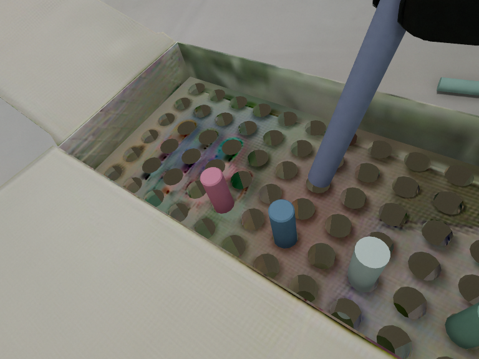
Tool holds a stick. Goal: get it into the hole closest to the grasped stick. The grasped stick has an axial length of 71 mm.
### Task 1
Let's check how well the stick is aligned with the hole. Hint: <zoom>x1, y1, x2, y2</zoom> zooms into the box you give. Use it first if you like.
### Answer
<zoom>250, 110, 360, 220</zoom>
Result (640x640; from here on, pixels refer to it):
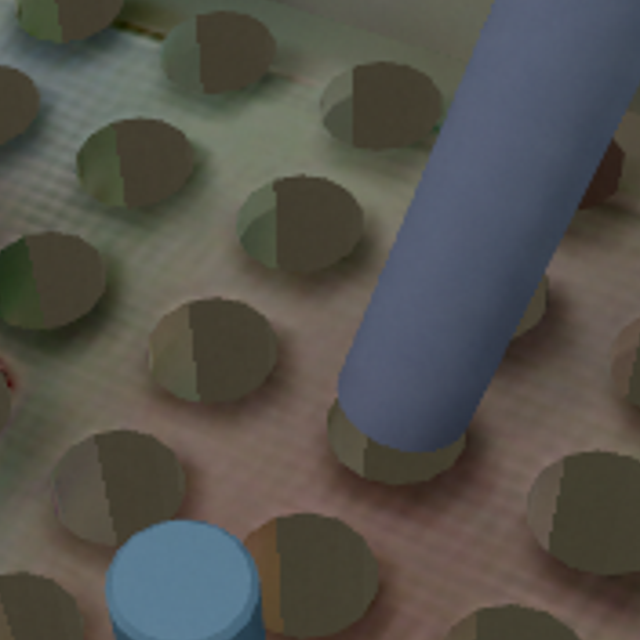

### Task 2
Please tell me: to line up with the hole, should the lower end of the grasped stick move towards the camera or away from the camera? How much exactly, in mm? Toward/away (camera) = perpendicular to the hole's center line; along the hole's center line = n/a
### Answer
0 mm

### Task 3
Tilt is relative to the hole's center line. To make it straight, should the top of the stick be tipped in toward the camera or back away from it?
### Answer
It should be tipped 8 degrees in toward the camera.

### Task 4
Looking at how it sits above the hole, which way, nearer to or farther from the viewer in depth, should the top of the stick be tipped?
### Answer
Toward the viewer

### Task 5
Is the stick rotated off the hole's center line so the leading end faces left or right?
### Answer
Left

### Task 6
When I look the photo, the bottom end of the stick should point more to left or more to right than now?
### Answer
right
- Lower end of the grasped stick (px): x=403, y=400
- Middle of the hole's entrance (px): x=396, y=426
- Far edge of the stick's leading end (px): x=403, y=351
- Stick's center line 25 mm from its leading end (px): x=540, y=98
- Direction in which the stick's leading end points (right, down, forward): [-0.09, 0.64, 0.76]
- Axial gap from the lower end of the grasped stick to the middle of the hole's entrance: 2 mm
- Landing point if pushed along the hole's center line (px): x=402, y=421
